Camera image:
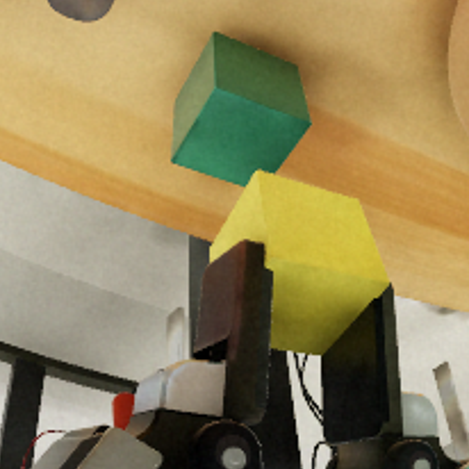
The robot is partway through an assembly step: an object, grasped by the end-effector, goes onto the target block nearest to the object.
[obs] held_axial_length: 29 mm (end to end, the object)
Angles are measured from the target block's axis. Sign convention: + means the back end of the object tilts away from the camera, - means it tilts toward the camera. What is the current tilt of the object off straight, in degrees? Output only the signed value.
-6.3
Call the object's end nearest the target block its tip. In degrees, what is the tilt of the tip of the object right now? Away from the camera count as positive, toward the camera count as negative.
+6.3°
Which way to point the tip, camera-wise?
Toward the camera.
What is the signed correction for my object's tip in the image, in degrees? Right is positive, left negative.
2.3°
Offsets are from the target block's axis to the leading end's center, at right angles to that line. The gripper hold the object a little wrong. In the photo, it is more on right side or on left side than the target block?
Right side
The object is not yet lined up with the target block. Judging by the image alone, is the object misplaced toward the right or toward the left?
Toward the right
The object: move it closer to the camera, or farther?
Closer
